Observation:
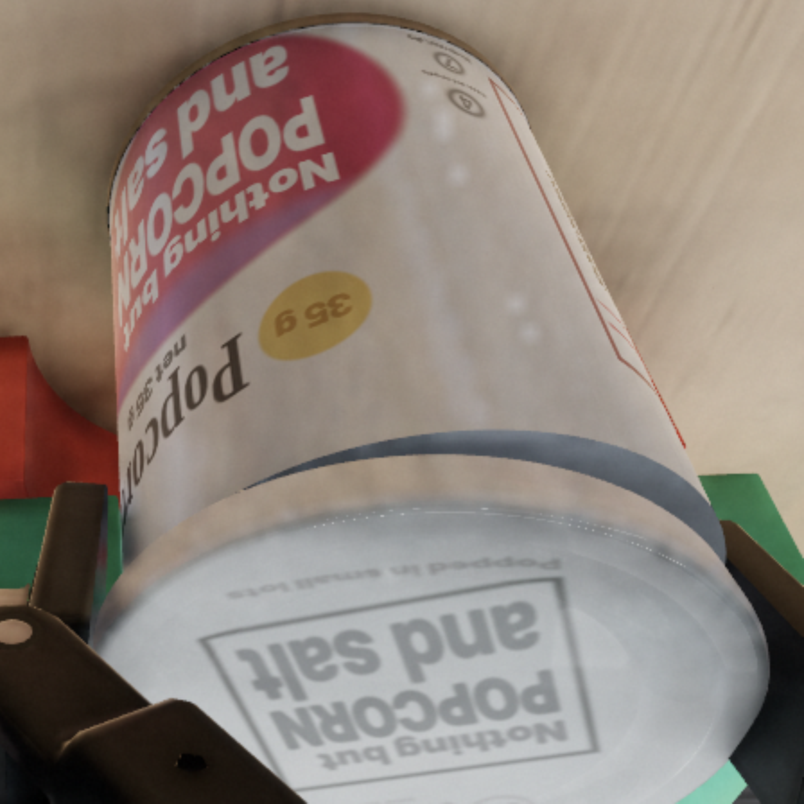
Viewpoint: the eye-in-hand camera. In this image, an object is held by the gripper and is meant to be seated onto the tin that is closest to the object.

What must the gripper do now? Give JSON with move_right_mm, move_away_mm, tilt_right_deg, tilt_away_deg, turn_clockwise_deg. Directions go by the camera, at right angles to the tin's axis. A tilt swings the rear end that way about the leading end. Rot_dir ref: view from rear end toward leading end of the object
{"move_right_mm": 3.2, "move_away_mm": -0.6, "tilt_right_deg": 4, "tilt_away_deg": 5, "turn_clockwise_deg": 0}
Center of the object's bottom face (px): (402, 671)
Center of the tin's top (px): (417, 622)
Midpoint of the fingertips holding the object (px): (371, 529)
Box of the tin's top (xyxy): [126, 429, 725, 756]
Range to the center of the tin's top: 15.4 cm
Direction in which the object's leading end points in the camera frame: [0.06, -0.67, 0.74]
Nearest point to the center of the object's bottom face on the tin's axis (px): (427, 664)
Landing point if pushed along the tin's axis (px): (393, 629)
